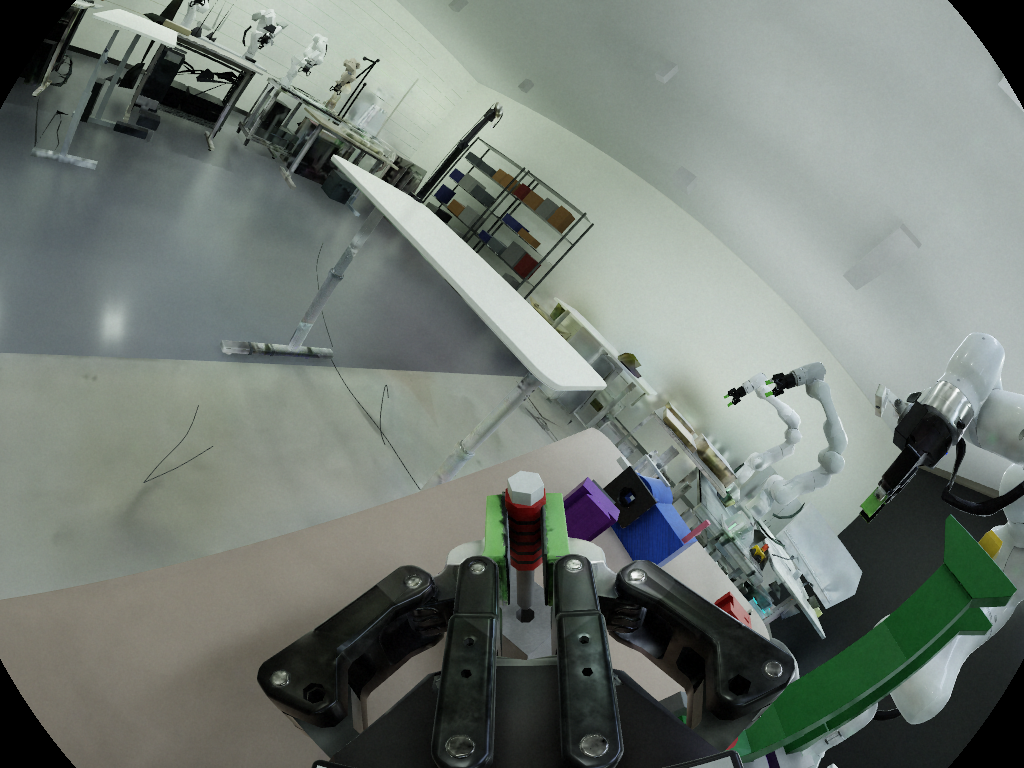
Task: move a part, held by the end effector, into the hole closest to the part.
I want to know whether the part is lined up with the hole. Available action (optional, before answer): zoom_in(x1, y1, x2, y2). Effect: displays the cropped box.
zoom_in(480, 560, 580, 660)
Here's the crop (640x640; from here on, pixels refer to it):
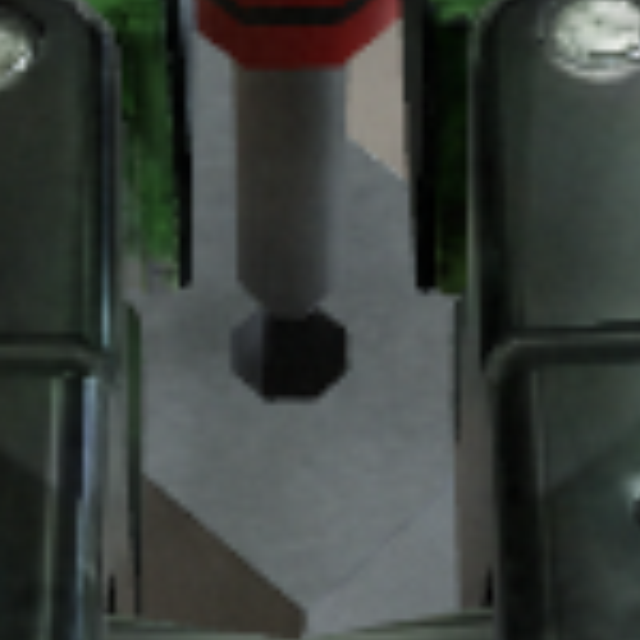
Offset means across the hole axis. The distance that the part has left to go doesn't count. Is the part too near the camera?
No
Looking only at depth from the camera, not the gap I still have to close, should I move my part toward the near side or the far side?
Toward the near side.
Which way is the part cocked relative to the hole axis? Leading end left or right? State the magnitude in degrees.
right, 1°
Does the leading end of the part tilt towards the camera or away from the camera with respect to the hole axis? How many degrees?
towards, 2°
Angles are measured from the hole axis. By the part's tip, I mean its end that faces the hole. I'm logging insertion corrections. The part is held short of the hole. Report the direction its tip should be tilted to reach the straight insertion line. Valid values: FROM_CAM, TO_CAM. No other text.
FROM_CAM
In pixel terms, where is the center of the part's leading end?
(289, 295)
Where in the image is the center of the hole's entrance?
(290, 351)
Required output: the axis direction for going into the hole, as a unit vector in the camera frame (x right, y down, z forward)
[0.00, 0.87, 0.48]
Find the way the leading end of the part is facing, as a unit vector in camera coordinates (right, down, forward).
[0.02, 0.89, 0.45]
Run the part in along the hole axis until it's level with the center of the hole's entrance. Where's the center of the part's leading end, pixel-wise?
(287, 327)
